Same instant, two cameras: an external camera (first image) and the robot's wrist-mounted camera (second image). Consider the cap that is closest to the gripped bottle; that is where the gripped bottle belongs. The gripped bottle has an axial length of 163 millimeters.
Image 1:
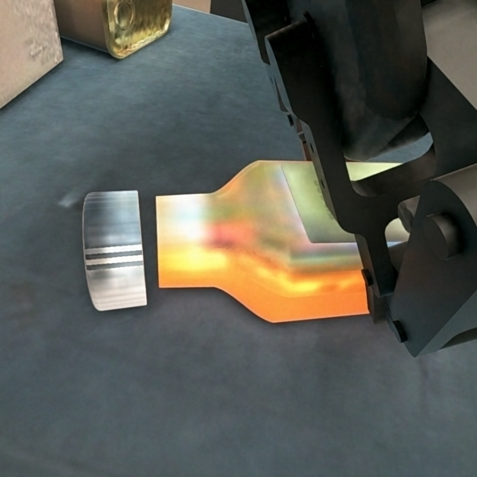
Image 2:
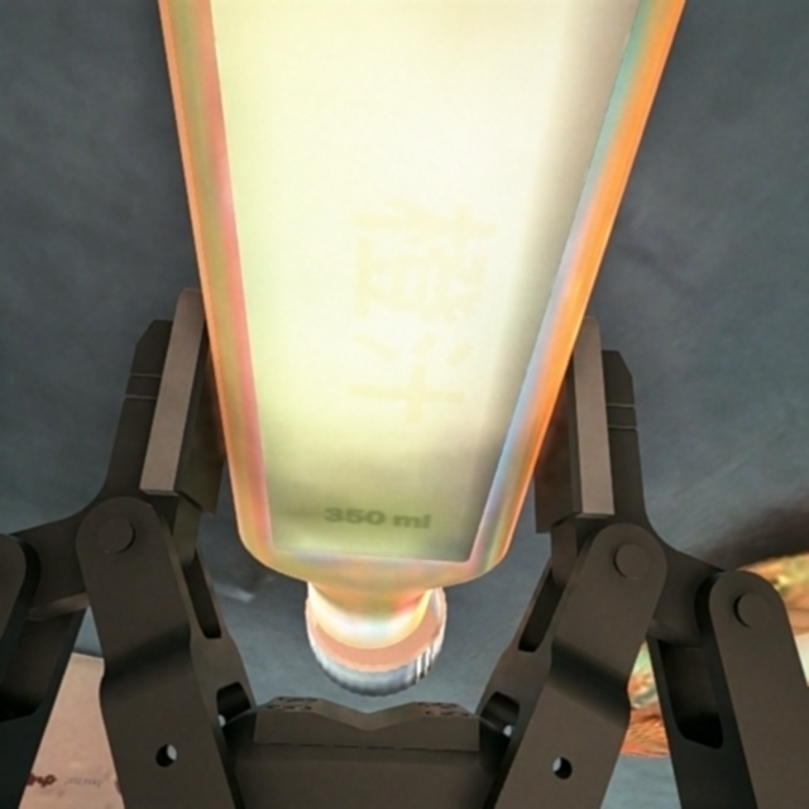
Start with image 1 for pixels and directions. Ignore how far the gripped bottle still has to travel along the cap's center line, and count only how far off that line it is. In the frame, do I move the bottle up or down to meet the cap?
down
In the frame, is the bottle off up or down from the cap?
up
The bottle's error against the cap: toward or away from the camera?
Away
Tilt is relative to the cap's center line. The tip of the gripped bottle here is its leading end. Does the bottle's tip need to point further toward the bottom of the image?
Yes
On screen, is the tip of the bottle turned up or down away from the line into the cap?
up
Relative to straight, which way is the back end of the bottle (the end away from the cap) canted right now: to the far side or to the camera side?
Camera side
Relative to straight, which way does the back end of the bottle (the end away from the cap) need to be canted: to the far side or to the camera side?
Far side
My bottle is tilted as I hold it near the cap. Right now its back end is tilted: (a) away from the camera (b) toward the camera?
b
